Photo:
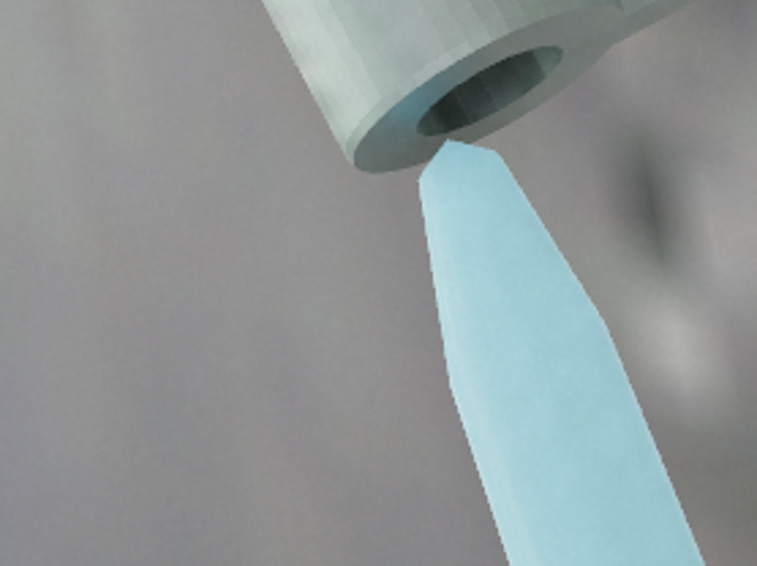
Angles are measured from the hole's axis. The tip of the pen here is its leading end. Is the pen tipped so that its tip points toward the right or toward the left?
Its tip points toward the right.
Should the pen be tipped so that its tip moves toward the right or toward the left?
Its tip should move toward the left.
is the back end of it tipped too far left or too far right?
left
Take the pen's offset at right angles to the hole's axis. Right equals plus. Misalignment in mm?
-3.2 mm
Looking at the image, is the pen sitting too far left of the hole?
Yes
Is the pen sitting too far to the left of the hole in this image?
Yes
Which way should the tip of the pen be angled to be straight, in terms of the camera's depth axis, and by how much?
Toward the camera, 17°
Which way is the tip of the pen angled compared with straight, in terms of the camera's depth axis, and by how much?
Away from the camera, 17°
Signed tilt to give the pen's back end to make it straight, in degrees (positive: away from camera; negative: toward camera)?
+17°
